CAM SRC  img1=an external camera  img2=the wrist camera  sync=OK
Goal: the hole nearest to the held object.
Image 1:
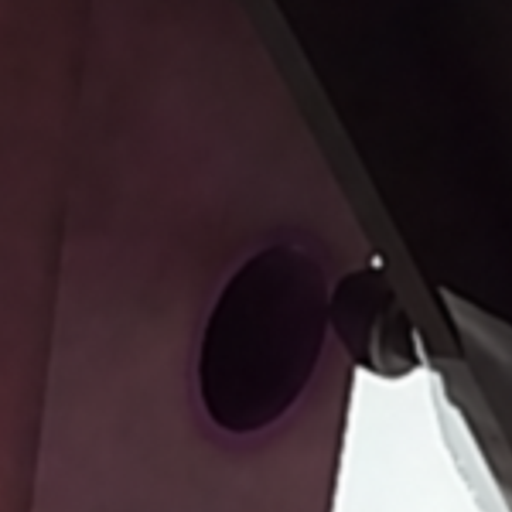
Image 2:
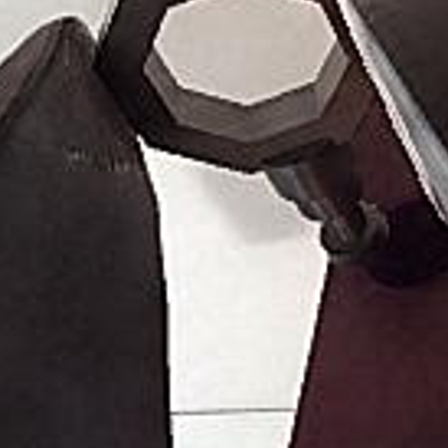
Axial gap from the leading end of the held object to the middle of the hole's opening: 2.0 mm
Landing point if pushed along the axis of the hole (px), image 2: (374, 267)
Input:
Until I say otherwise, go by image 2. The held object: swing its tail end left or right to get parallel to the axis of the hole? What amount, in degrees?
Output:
Left, 1°
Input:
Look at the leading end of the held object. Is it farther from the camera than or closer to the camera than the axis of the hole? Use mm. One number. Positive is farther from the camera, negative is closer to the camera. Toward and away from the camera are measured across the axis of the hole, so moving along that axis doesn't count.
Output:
-0.2
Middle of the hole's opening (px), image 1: (265, 339)
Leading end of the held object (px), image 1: (345, 299)
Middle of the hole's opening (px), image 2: (414, 242)
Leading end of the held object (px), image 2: (367, 255)
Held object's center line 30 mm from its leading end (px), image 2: (222, 8)
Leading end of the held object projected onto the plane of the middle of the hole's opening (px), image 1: (315, 287)
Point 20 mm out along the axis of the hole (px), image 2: (330, 92)
